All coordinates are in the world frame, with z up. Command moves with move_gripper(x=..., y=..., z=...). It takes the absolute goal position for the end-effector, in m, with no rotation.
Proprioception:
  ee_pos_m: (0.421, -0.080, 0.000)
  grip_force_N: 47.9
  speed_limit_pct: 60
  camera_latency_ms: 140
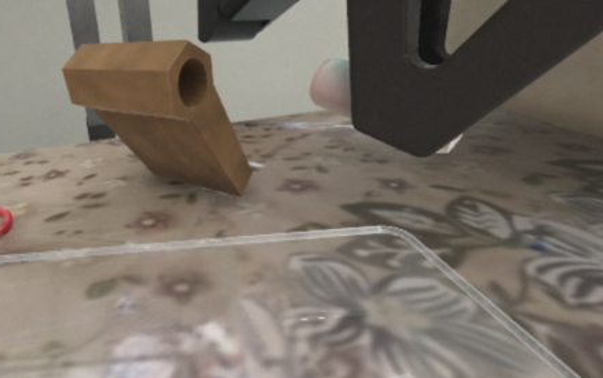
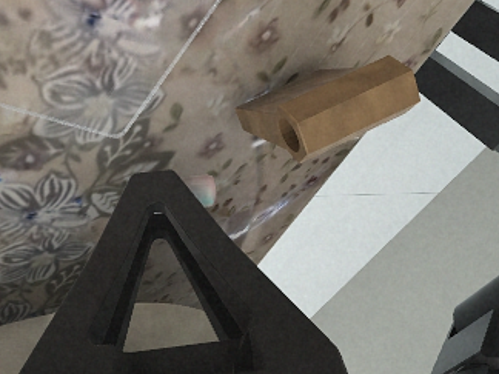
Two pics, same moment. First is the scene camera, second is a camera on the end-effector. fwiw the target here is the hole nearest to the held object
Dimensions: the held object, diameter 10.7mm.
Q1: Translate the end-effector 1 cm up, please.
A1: move_gripper(x=0.421, y=-0.080, z=0.010)
